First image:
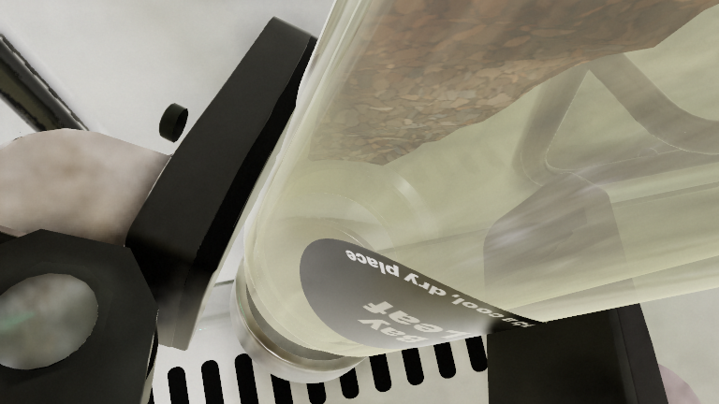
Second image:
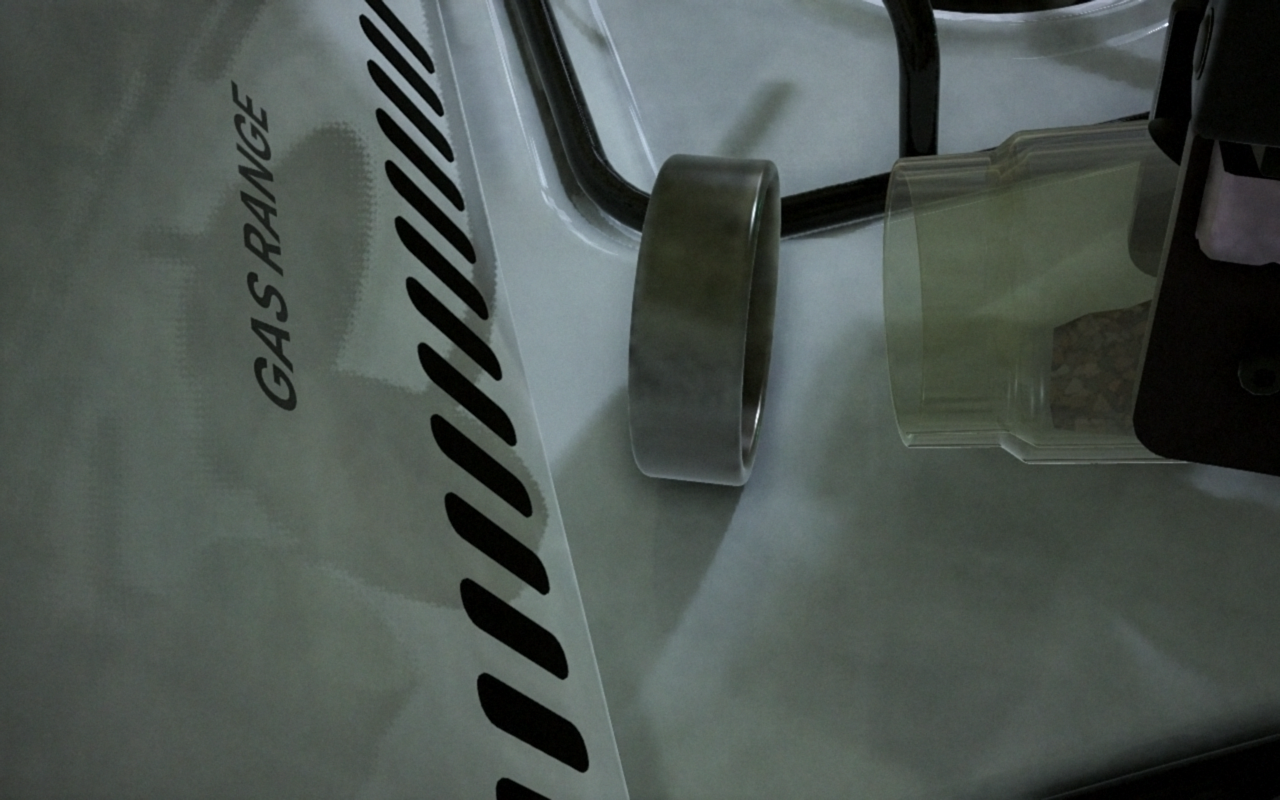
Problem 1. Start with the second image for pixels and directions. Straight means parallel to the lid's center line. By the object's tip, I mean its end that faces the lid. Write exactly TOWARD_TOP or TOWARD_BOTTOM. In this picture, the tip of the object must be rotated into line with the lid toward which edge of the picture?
TOWARD_TOP
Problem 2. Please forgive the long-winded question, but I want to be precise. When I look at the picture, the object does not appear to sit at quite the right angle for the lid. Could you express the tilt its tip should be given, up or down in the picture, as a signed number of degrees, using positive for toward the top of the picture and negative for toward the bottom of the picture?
+7°
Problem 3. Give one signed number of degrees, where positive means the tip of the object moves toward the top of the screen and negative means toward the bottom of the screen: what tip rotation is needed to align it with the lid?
7
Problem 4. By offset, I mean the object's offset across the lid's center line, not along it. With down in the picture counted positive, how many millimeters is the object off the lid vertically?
-4.3 mm
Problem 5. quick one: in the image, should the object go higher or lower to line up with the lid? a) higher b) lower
b
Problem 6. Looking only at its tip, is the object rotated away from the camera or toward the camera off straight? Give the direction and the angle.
Away from the camera, 8°
